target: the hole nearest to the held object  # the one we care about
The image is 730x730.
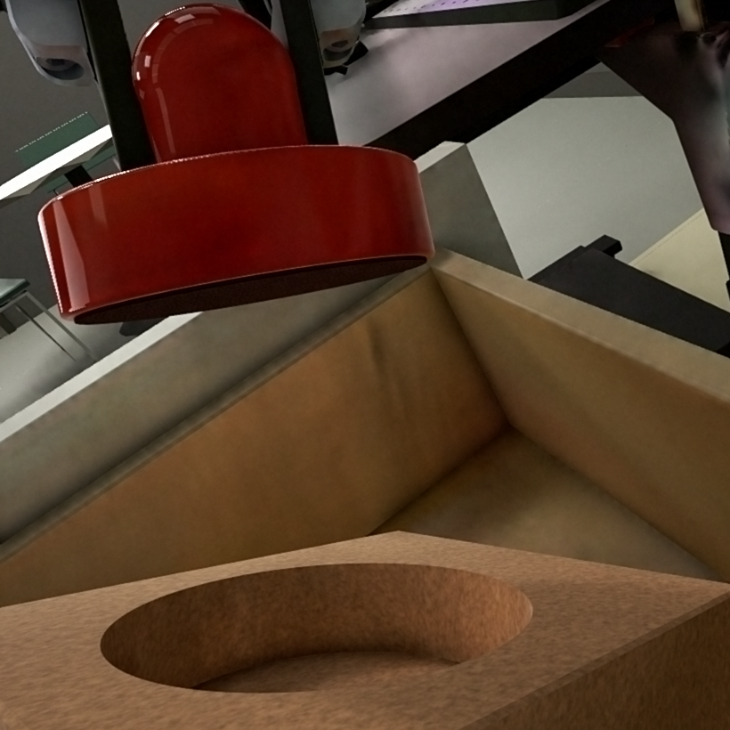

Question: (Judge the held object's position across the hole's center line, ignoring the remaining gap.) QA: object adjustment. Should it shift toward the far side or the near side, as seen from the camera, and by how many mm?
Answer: Near side, 17.6 mm

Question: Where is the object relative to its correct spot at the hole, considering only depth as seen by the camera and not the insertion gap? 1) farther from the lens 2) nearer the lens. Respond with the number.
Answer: 1

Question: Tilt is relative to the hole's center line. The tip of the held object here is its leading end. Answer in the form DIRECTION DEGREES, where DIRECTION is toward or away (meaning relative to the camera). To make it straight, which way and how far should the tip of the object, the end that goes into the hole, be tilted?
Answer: toward 6.3

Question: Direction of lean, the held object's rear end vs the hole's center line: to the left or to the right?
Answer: left

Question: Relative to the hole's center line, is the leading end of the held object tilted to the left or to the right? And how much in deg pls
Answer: right, 11.1°

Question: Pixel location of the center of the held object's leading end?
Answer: [262, 292]

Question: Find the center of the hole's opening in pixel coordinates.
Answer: [328, 609]

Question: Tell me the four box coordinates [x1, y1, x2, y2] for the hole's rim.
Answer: [100, 563, 531, 693]

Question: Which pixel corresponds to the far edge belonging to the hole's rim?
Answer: [320, 565]

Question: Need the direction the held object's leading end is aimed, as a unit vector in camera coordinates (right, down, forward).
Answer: [0.19, 0.98, 0.11]

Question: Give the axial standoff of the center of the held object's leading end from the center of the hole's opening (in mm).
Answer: 62.0 mm

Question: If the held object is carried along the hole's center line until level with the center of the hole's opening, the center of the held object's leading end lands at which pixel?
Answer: [265, 590]
